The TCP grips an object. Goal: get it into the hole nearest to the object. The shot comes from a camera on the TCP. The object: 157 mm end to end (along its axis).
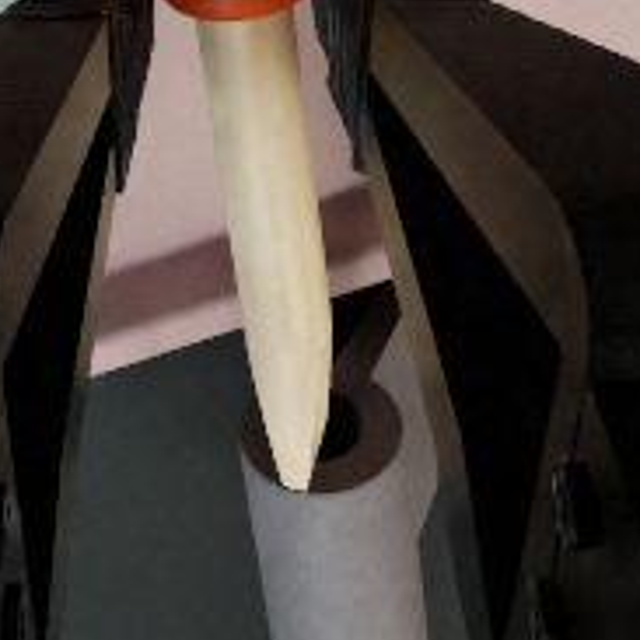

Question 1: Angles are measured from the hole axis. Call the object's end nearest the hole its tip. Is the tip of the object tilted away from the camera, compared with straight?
Yes

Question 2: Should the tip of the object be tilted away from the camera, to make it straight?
No

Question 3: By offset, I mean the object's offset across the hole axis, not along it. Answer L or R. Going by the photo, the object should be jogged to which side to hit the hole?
R

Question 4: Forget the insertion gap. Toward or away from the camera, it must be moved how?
Away from the camera
